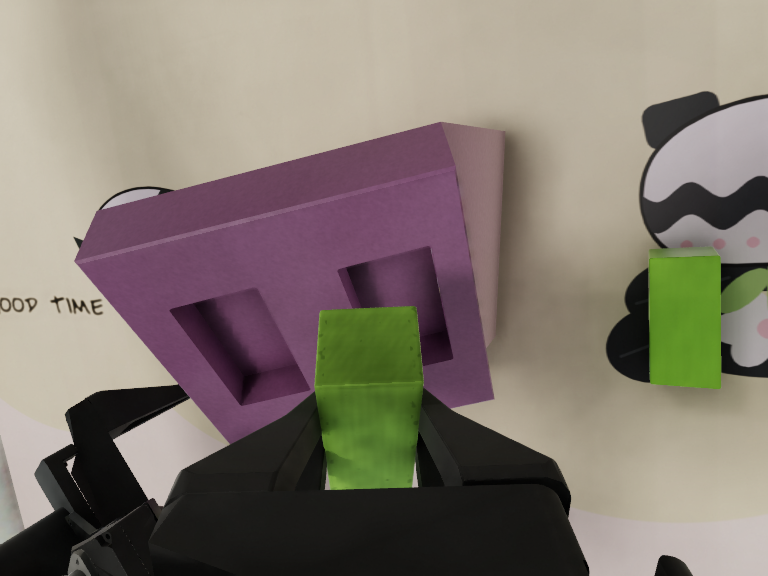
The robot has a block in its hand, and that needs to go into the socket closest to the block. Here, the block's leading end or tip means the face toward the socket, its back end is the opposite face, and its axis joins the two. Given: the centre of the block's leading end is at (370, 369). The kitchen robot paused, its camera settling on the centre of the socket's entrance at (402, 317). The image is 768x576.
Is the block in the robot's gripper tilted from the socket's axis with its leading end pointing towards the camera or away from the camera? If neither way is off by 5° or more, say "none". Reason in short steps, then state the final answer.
Leading end at (370, 369)
20 mm back along its center line: (370, 422)
If it were straight, that would be at (375, 422)
The difference has a component of 0.1 px away from the camera
At about 1.81 px/mm, that's 0.1 / 1.81 = 0.1 mm
Its back end leans asin(0.1 / 20) = 0° that way
Final answer: none
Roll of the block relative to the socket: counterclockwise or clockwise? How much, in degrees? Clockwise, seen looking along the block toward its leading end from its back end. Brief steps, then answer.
Across its leading end, its midline runs from (327, 370) to (413, 368)
Matched to the socket, that would run from (328, 376) to (412, 362)
So it's rolled about 13° clockwise
Final answer: 13° clockwise
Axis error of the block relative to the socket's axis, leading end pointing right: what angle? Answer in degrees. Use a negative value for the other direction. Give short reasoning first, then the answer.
Leading end at (370, 369)
20 mm back along its center line: (370, 422)
If it were straight, that would be at (375, 422)
The difference has a component of 4.1 px left
At about 3.3 px/mm, that's 4.1 / 3.3 = 1.2 mm
Its back end leans asin(1.2 / 20) = 3° that way, so its leading end points right
Final answer: 3
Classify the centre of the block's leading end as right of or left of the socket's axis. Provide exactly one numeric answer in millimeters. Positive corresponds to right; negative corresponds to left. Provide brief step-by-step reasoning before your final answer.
Leading end at (370, 369), socket at (402, 317)
Gap along the axis ≈ 35.2 mm
Pushed straight in, it lands at (363, 293)
Its miss has a component of 35.9 px left
Scale that way ≈ 2.62 px/mm
Offset = 35.9 / 2.62 = 13.7 mm
Final answer: -13.7
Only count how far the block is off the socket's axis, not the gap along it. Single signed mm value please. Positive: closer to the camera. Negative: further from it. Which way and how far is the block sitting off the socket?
15.9
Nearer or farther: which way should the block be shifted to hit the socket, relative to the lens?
Farther
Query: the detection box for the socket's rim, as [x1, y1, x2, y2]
[335, 245, 456, 375]
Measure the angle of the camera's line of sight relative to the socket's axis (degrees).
48
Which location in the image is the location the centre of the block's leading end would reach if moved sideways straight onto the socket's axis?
(413, 392)
